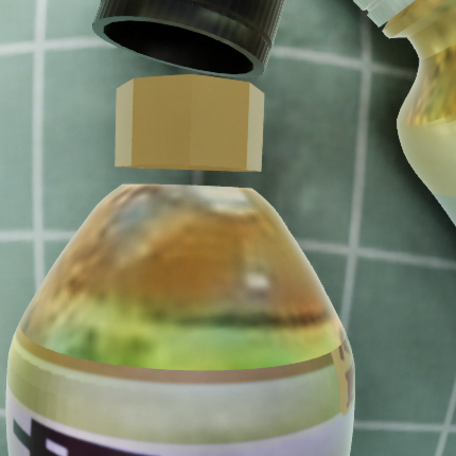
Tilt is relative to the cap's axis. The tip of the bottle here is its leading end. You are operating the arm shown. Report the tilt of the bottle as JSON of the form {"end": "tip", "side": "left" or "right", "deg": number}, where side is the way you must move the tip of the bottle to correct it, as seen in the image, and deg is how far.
{"end": "tip", "side": "right", "deg": 14}
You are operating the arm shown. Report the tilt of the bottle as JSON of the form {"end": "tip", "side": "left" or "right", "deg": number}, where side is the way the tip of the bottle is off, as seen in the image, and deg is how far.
{"end": "tip", "side": "left", "deg": 14}
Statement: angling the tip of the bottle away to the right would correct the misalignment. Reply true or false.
true
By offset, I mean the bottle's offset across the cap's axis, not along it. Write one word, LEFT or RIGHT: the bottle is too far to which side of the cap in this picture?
RIGHT
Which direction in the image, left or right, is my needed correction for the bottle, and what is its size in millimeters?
Left, 4.1 mm
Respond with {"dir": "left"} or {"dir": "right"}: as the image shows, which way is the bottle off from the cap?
{"dir": "right"}
